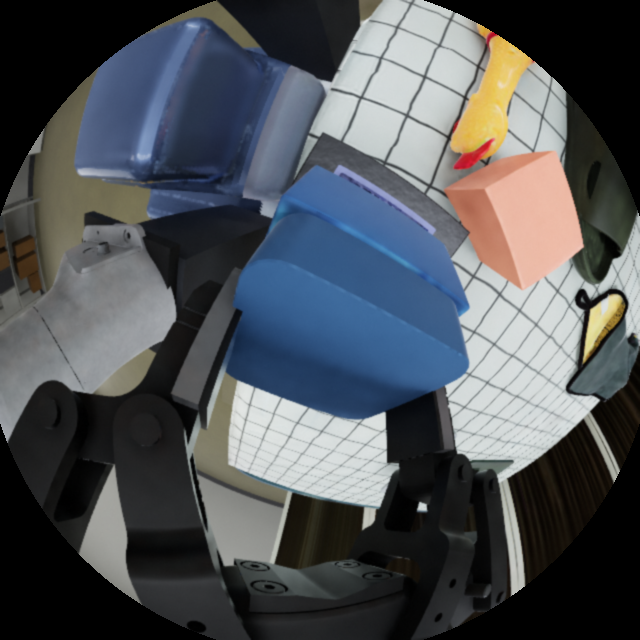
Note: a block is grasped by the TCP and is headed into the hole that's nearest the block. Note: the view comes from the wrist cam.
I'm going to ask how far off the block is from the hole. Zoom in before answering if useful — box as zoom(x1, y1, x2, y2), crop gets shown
zoom(100, 50, 480, 430)
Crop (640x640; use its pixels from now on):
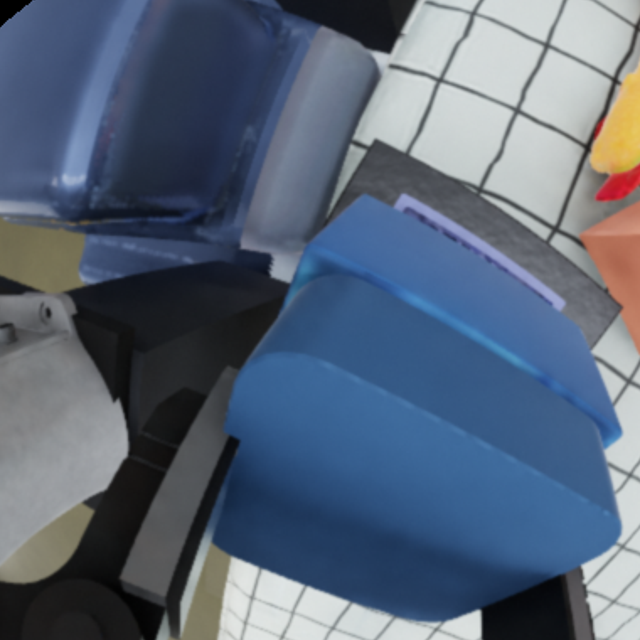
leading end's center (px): (418, 350)
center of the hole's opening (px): (436, 323)
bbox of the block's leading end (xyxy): [280, 192, 581, 458]
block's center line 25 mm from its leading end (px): (407, 412)
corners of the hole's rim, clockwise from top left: (406, 205), (553, 304), (458, 430), (323, 348)
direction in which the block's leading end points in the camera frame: [0.18, -0.74, 0.65]

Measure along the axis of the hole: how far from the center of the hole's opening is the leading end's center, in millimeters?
Hard to tell from nearly end-on: about 37 to 53 mm. A side view would settle it.
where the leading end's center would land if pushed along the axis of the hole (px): (424, 320)

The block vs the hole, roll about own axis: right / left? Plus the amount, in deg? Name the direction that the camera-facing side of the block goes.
1.0° left

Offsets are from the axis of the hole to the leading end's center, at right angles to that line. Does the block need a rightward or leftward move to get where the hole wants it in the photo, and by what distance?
Rightward, 4.6 mm

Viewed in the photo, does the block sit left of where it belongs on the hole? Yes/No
Yes

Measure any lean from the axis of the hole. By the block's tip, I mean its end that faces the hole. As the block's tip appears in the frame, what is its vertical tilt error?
Tip tilted up

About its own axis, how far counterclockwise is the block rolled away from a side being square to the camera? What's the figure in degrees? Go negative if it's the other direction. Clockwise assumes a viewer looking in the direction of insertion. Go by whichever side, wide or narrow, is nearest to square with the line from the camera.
-22.0

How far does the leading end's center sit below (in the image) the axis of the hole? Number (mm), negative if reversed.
-0.7

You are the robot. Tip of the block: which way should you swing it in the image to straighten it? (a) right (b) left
b
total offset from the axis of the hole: 4.7 mm
